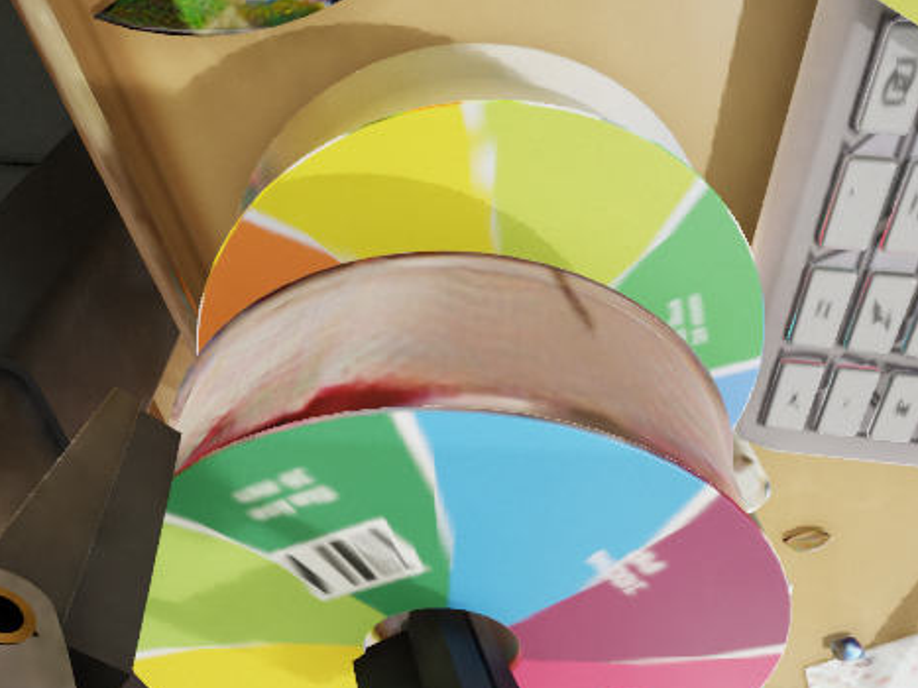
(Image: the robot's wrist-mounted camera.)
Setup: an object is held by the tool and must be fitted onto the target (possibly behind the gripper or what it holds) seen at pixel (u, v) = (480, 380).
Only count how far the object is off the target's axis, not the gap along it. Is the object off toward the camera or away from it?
away
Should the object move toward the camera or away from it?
toward
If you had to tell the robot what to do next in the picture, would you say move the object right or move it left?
I'd say move it right.
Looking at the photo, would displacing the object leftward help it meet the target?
No
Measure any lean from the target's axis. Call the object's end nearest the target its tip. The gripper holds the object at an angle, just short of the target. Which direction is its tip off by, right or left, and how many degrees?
Right, 3.6 degrees
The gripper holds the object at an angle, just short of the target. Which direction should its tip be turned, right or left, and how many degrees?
Left, 3.6 degrees
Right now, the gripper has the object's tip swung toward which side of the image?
Right
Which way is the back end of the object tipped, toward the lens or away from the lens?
Away from the lens
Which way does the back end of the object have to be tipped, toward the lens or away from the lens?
Toward the lens
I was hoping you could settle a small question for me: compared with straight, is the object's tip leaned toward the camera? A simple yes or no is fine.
Yes
